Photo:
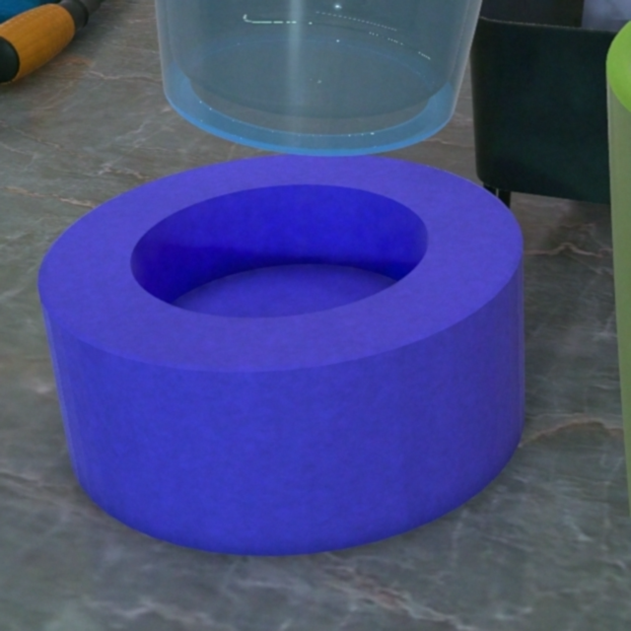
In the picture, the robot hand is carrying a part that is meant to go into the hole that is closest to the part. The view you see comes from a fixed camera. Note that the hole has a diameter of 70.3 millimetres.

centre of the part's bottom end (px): (309, 96)
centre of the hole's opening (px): (279, 245)
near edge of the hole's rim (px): (283, 316)
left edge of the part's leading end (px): (163, 89)
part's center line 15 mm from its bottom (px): (314, 31)
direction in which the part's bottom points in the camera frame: [-0.07, 0.85, 0.52]
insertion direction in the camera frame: [0.08, 0.88, 0.48]
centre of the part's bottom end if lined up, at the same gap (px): (264, 91)
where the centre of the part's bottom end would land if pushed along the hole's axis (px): (322, 252)
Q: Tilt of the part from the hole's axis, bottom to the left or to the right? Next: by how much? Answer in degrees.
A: left, 9°
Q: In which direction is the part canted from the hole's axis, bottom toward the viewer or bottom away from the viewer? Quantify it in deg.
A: away, 3°
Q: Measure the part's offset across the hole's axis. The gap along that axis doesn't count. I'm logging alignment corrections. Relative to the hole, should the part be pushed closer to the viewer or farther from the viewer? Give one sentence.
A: It should be pushed farther from the viewer.
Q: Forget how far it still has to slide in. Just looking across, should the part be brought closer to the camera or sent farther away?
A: farther away
